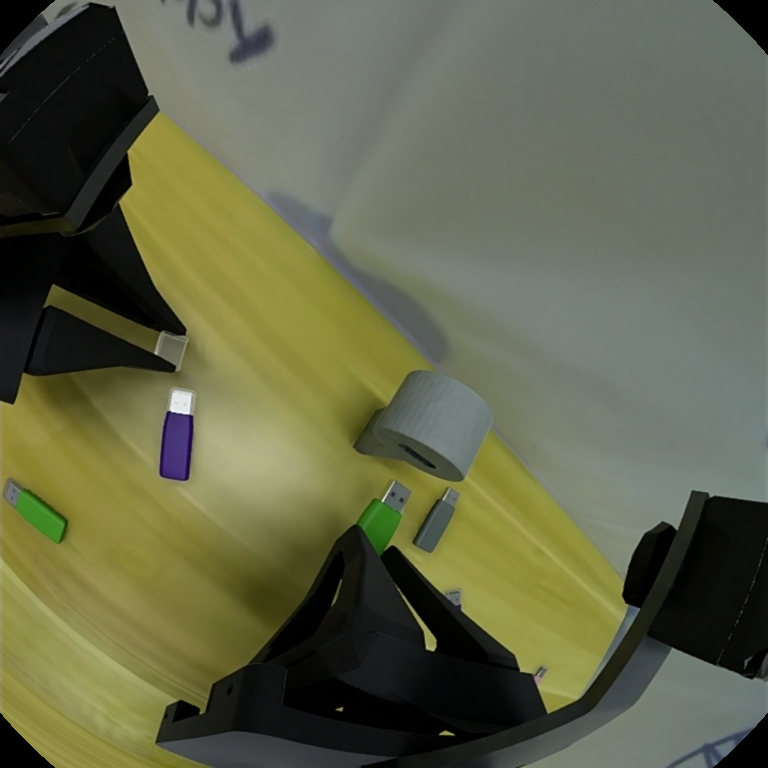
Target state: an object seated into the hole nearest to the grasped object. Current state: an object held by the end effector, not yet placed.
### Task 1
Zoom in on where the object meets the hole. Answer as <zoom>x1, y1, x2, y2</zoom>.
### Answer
<zoom>310, 410, 460, 560</zoom>
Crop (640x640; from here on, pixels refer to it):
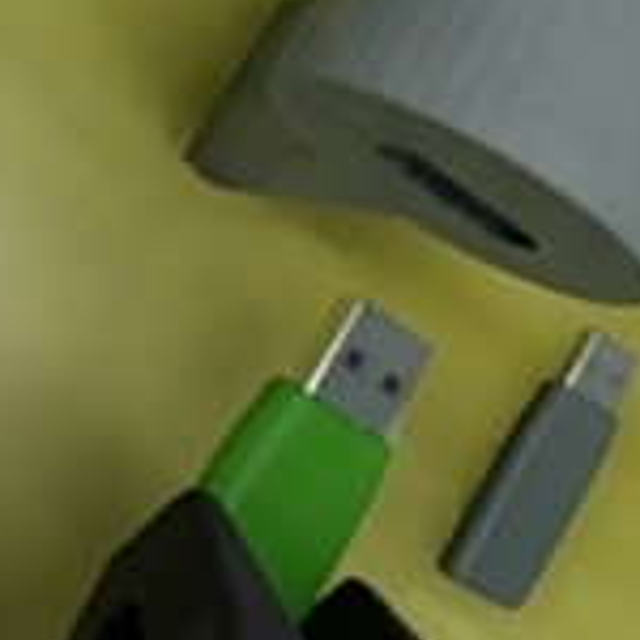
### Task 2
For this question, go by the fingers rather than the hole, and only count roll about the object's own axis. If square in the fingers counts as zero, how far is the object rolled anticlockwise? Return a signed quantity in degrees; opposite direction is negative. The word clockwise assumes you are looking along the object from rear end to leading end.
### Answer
-9
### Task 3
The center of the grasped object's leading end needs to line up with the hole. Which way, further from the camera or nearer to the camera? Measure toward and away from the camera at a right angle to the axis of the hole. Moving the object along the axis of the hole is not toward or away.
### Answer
nearer
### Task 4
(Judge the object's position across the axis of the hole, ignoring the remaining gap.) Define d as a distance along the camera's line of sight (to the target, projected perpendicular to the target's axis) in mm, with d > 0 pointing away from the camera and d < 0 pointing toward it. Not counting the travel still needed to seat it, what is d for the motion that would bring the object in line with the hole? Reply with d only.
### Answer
-4.7
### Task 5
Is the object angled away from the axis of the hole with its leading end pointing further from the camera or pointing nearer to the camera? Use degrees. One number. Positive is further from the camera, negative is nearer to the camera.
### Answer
1
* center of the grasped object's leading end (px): (389, 320)
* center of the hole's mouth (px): (458, 199)
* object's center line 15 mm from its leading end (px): (318, 439)
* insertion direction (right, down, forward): [0.51, -0.78, 0.36]
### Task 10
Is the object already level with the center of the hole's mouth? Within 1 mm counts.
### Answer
no
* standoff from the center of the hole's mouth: 14.3 mm
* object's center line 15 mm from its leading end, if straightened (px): (318, 440)
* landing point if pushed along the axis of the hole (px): (454, 208)
